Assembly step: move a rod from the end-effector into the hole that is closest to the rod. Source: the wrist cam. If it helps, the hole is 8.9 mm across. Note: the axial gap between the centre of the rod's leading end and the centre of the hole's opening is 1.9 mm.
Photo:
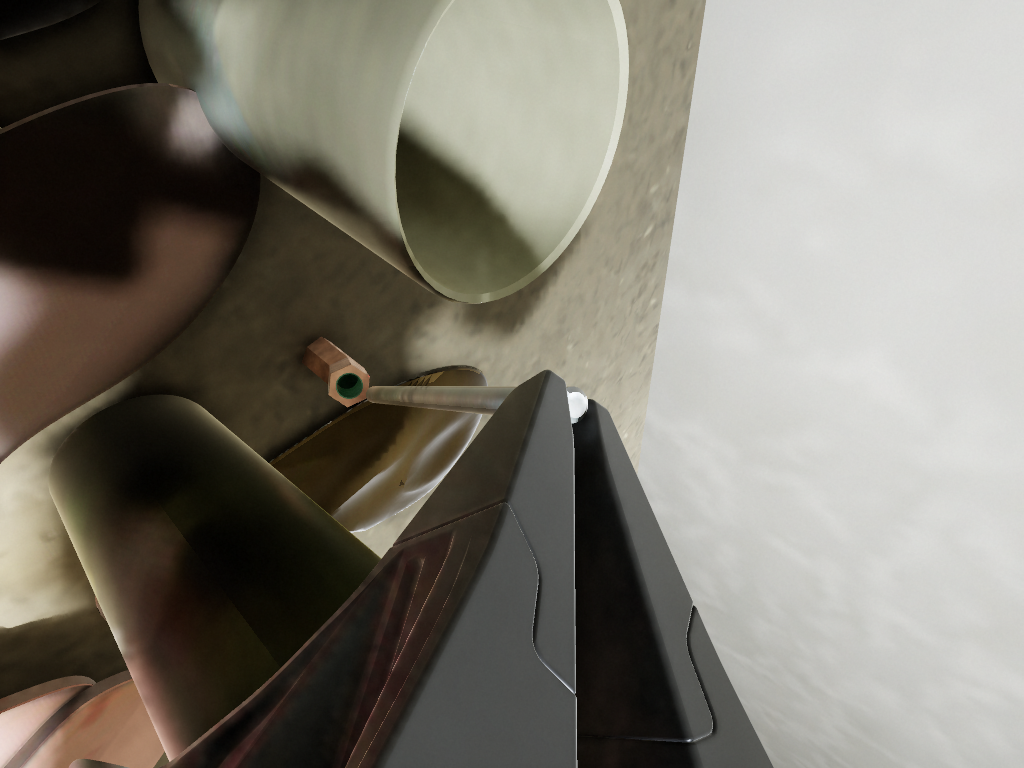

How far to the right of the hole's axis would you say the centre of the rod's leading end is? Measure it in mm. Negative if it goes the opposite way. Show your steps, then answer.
Leading end at (373, 394), hole at (349, 385)
Gap along the axis ≈ 1.9 mm
Pushed straight in, it lands at (373, 393)
Its miss has a component of 23.5 px to the right
Scale that way ≈ 2.75 px/mm
Offset = 23.5 / 2.75 = 8.5 mm
Final answer: 8.5
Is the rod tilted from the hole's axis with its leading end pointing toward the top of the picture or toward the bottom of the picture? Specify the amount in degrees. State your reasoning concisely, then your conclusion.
Leading end at (373, 394)
50 mm back along its center line: (414, 396)
If it were straight, that would be at (387, 418)
The difference has a component of 19.7 px toward the top of the picture
At about 3.33 px/mm, that's 19.7 / 3.33 = 5.9 mm
Its rear end leans asin(5.9 / 50) = 7° that way, so its leading end points toward the bottom of the picture
Final answer: down, 7°
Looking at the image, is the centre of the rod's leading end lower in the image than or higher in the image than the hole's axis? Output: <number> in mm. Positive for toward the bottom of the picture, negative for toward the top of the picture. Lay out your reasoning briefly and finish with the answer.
Leading end at (373, 394), hole at (349, 385)
Gap along the axis ≈ 1.9 mm
Pushed straight in, it lands at (373, 393)
Its miss has a component of 8.9 px toward the bottom of the picture
Scale that way ≈ 2.64 px/mm
Offset = 8.9 / 2.64 = 3.4 mm
Final answer: 3.4
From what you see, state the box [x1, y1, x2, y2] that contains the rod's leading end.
[365, 386, 381, 402]
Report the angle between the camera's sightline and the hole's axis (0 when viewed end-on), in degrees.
8°
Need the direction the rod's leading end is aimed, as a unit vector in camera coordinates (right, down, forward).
[-0.45, 0.00, 0.89]
